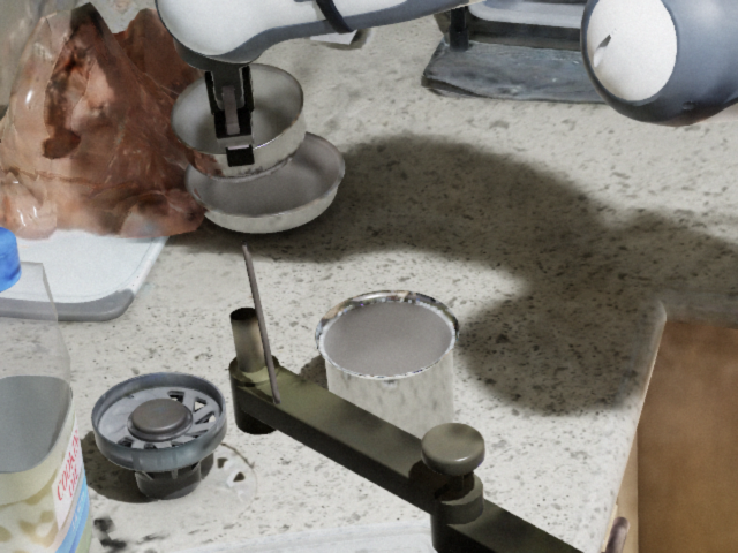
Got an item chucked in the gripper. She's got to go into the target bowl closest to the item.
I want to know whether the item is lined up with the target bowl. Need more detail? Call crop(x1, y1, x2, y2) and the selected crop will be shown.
crop(30, 0, 400, 370)
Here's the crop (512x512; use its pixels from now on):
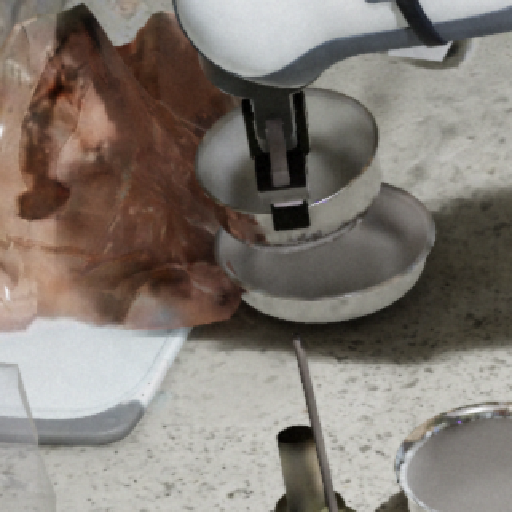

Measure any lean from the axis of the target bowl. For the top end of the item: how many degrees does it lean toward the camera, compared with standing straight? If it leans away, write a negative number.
+8°

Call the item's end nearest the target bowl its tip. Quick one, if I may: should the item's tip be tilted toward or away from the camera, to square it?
Toward

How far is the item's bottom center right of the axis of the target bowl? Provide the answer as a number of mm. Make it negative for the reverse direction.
-11.8

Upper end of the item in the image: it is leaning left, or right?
left

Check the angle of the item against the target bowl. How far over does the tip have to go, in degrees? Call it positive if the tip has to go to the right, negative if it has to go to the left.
-7°

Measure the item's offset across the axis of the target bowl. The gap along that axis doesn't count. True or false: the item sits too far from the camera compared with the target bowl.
True

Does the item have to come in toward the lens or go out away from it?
in
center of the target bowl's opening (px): (324, 236)
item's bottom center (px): (300, 202)
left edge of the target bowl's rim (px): (218, 247)
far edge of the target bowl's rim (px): (317, 179)
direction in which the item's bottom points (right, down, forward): [0.17, 0.70, 0.69]
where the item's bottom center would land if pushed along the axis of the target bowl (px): (303, 227)
